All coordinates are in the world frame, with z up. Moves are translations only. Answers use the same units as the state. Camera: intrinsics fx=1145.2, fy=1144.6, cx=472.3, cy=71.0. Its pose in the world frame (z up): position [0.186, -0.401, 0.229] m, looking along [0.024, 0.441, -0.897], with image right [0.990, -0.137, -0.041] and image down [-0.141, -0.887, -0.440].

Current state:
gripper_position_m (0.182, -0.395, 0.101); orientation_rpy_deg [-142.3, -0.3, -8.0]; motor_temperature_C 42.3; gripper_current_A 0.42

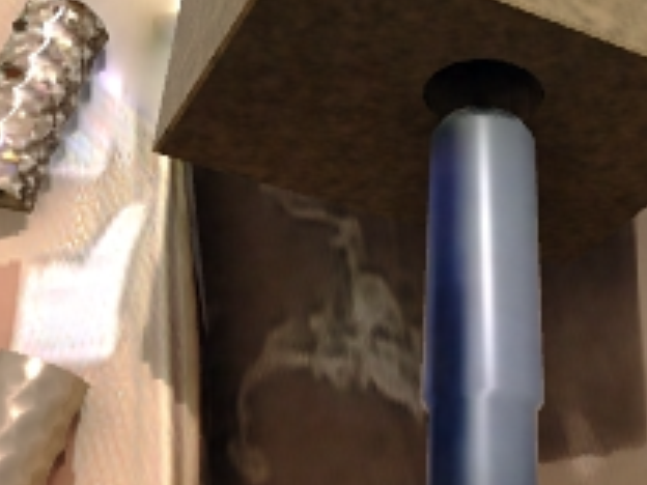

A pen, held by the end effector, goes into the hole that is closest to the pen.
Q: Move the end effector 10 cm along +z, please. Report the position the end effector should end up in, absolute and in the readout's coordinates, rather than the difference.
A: (0.182, -0.395, 0.201)

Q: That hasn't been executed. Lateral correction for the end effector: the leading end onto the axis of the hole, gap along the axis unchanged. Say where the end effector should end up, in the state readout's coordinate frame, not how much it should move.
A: (0.182, -0.394, 0.105)
